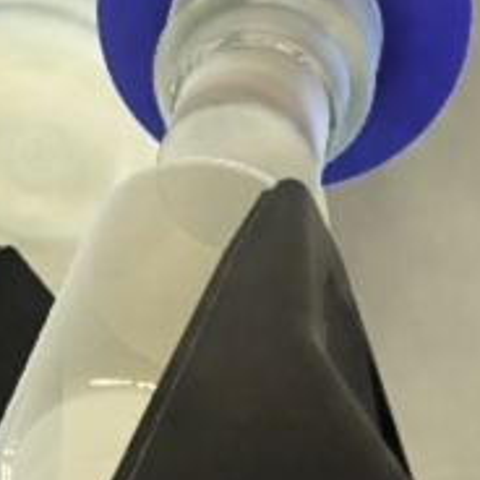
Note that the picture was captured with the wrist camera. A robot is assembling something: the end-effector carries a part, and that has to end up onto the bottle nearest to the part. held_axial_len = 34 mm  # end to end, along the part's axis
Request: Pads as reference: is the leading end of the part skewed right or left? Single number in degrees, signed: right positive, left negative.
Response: 0
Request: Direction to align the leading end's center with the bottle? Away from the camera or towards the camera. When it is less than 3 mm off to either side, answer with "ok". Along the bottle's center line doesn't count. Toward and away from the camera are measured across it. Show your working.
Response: Leading end at (205, 270), bottle at (235, 181)
Gap along the axis ≈ 23.2 mm
Pushed straight on, it lands at (233, 163)
Its miss has a component of 16.9 px towards the camera
Scale that way ≈ 8.69 px/mm
Offset = 16.9 / 8.69 = 1.9 mm
Answer: ok
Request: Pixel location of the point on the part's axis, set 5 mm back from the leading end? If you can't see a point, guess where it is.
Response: (197, 297)
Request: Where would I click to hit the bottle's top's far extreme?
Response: (216, 252)
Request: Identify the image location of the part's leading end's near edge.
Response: (233, 160)
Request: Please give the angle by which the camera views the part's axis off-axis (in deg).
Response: 30 degrees
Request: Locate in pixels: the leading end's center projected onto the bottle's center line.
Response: (207, 290)
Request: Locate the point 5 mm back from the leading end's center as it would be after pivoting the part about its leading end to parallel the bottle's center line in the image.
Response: (197, 297)
